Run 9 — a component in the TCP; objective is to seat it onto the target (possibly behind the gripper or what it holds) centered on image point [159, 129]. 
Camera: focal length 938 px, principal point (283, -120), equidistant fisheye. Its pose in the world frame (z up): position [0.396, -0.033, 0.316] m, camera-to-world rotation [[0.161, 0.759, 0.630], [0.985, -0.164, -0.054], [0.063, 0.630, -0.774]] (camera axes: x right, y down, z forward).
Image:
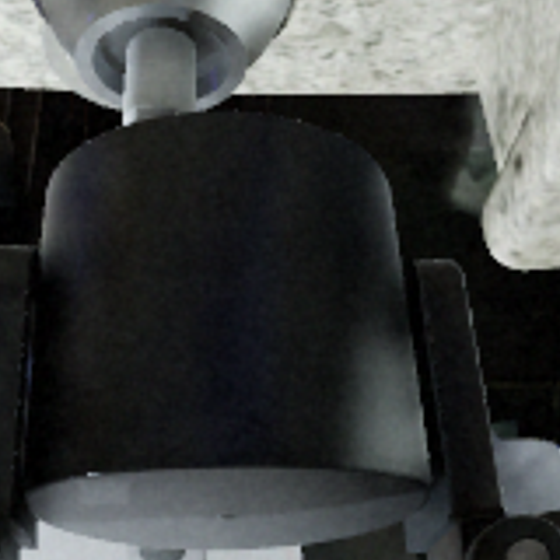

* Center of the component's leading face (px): (218, 211)
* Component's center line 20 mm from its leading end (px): (221, 332)
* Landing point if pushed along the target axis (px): (216, 121)
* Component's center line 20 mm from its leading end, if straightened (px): (222, 332)

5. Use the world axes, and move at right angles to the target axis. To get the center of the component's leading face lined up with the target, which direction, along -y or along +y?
-y

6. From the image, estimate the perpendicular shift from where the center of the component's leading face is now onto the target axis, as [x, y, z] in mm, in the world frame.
[0.1, -9.6, 0.0]

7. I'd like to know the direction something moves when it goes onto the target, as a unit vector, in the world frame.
[0.00, 0.00, -1.00]

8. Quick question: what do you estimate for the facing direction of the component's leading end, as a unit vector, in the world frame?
[0.00, 0.00, -1.00]

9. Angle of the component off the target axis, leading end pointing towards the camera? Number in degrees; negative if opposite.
0

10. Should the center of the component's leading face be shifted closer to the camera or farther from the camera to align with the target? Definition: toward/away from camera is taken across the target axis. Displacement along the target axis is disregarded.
Farther

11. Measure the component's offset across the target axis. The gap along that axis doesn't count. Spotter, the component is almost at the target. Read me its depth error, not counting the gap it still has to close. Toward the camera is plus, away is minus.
+2.3 mm

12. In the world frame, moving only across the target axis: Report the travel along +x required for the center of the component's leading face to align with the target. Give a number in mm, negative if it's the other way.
0.1
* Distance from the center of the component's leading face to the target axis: 9.6 mm
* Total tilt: 0 degrees
